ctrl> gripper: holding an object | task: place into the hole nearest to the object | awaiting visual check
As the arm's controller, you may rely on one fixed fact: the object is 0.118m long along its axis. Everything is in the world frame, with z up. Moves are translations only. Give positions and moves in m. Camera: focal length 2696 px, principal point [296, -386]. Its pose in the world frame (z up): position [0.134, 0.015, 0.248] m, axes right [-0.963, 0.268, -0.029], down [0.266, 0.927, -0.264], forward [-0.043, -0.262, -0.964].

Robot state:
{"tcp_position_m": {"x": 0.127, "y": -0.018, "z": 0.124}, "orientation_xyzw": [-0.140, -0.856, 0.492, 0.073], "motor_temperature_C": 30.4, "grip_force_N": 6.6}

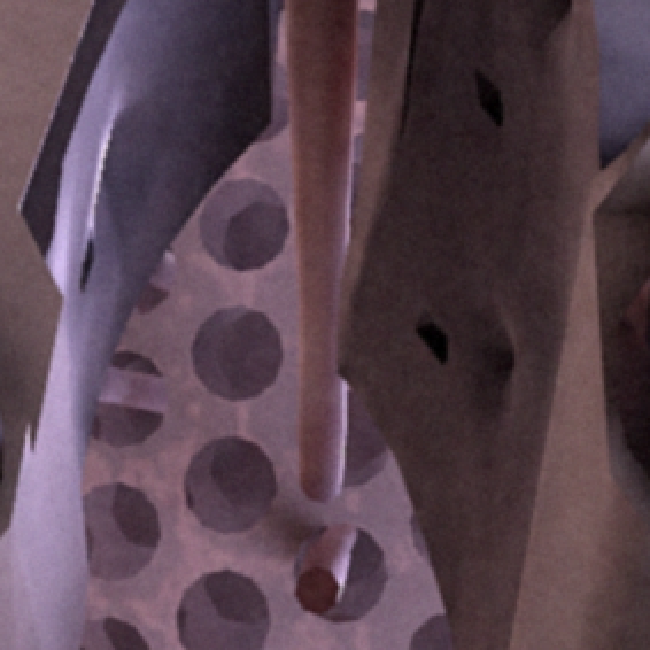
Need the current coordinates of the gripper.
{"x": 0.127, "y": -0.018, "z": 0.124}
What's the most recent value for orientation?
[-0.140, -0.856, 0.492, 0.073]
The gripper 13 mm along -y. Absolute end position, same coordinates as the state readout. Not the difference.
{"x": 0.127, "y": -0.031, "z": 0.124}
